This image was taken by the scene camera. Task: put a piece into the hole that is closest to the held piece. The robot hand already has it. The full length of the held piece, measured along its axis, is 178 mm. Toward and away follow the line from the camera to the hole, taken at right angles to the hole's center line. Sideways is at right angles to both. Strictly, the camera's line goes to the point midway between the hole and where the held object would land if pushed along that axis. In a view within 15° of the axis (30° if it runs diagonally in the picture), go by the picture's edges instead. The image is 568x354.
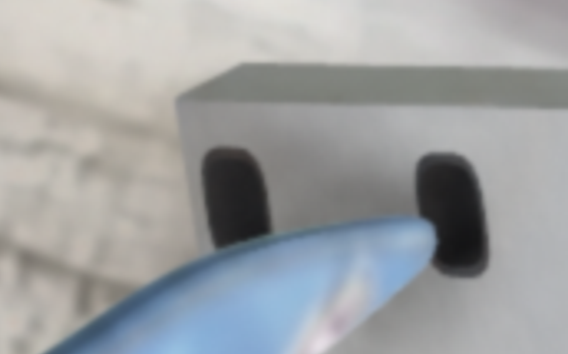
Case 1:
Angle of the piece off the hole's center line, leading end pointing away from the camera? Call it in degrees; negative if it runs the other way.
-11.8
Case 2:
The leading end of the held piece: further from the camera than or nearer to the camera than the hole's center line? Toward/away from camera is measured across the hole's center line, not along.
Nearer
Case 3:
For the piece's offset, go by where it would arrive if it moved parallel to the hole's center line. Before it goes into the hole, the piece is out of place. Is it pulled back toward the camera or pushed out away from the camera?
Pulled back
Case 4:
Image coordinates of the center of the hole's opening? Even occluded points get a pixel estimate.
(452, 215)
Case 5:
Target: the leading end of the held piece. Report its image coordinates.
(430, 231)
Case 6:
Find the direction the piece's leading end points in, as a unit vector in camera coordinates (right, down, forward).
[0.66, -0.33, 0.68]
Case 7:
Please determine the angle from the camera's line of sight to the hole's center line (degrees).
37.1
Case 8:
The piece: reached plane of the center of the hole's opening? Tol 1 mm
No
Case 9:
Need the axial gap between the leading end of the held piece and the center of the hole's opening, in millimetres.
8.3
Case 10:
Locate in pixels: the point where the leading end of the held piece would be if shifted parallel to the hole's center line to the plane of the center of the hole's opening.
(464, 212)
